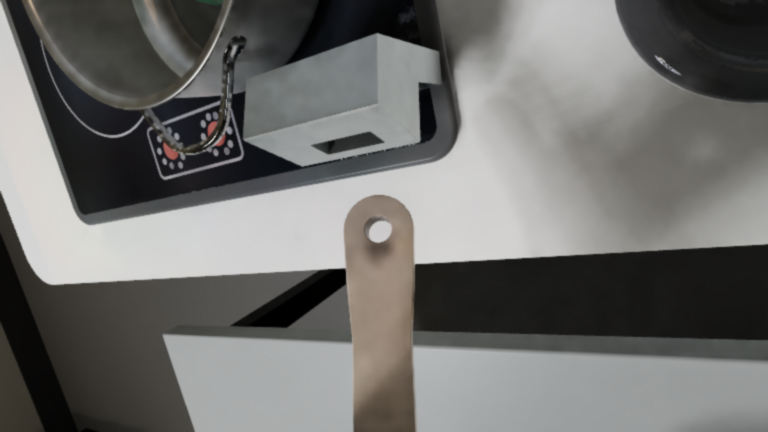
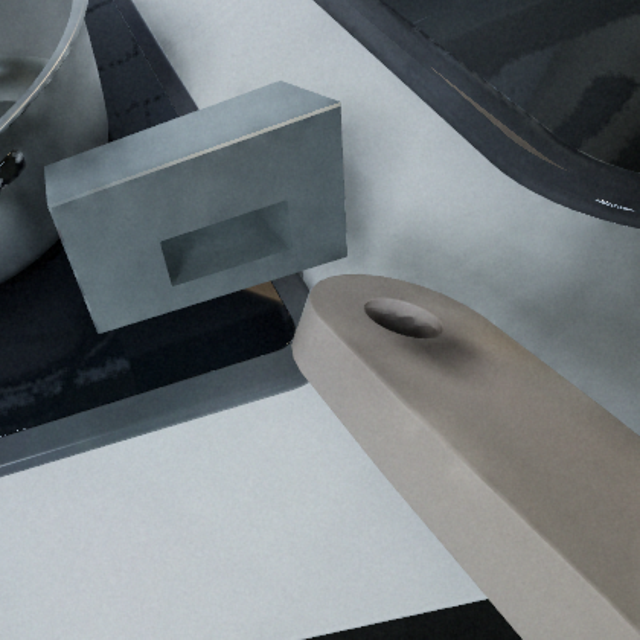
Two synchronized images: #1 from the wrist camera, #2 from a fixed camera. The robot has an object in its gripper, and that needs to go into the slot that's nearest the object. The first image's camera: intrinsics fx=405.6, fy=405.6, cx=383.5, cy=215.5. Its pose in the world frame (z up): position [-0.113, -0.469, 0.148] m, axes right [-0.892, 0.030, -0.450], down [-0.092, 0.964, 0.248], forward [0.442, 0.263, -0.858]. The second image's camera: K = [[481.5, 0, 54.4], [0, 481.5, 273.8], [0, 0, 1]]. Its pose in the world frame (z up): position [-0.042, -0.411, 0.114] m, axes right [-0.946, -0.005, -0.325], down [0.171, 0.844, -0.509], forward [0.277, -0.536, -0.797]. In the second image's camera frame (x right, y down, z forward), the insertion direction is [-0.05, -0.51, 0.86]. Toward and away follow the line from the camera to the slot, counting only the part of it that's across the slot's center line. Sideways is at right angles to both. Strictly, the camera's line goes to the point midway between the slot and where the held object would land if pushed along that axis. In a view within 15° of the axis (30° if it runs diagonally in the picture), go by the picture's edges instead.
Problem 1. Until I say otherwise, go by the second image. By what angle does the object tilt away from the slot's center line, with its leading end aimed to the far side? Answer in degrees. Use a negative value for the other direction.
-1
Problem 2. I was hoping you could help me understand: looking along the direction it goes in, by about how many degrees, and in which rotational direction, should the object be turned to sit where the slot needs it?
21° counterclockwise
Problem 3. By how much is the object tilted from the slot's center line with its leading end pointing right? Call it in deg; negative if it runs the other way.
0
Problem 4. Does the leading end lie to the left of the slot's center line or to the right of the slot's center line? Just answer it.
Right
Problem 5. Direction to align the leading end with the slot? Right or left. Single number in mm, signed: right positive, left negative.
-7.0
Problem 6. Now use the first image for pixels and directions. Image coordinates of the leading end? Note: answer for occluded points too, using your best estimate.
(379, 198)
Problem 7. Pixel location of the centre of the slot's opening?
(347, 143)
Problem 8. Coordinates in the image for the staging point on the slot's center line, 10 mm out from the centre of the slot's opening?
(347, 176)
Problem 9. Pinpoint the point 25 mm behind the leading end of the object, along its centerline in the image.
(381, 287)
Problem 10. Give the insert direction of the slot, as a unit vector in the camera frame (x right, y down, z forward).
[-0.01, -0.98, 0.21]
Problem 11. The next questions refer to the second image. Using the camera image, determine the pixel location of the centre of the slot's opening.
(226, 245)
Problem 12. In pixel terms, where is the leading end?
(342, 298)
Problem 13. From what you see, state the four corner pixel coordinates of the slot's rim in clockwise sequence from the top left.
(159, 241), (287, 199), (292, 248), (172, 286)
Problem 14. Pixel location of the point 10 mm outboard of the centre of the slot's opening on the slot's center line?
(251, 276)
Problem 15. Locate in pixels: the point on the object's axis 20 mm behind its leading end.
(458, 412)
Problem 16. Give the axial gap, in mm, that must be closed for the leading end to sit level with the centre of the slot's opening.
17.3 mm
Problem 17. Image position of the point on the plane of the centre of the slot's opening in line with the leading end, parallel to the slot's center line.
(283, 240)
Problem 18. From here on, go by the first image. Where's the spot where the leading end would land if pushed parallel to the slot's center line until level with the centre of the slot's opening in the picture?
(378, 141)
